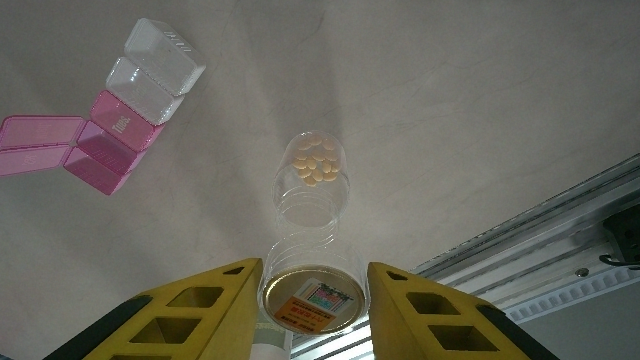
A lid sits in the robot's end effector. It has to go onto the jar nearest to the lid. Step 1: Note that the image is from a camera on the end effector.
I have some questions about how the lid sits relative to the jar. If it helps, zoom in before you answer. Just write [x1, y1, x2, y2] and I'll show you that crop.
[210, 130, 390, 310]
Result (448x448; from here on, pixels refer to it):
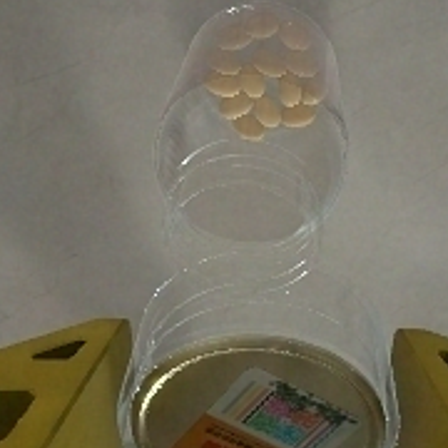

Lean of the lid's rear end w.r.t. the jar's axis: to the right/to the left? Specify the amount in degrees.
0 deg

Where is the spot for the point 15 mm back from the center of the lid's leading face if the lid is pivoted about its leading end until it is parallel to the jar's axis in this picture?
(257, 435)

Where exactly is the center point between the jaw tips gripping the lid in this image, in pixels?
(260, 346)

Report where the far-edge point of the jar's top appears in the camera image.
(235, 304)

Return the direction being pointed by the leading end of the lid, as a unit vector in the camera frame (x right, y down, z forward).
[0.03, -0.45, 0.89]

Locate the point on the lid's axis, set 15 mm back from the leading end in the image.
(257, 433)

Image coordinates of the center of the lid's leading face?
(262, 348)

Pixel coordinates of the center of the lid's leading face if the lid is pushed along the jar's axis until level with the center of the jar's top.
(269, 225)

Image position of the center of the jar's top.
(240, 244)

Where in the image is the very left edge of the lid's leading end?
(139, 337)

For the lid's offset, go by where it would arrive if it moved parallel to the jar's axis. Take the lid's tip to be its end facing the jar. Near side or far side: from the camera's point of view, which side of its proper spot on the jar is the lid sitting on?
Near side
